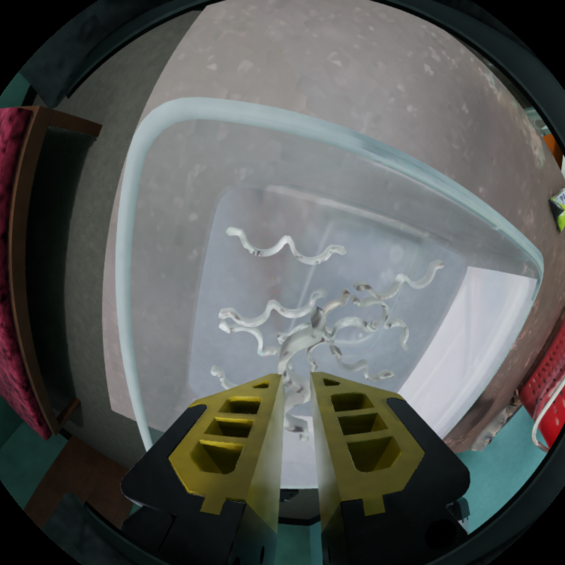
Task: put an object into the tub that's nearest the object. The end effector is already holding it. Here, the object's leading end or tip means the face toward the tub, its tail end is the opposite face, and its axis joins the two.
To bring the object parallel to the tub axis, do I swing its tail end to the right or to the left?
right
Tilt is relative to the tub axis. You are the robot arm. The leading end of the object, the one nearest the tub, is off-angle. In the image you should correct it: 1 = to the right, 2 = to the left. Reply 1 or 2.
2
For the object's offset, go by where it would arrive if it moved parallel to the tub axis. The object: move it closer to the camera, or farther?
Farther
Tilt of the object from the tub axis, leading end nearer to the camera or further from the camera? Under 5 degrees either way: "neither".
neither
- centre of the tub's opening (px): [353, 408]
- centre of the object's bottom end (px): [296, 383]
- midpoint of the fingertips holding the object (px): [297, 382]
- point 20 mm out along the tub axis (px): [364, 439]
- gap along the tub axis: 1.0 mm
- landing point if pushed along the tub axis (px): [296, 382]
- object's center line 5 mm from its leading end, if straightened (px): [297, 392]
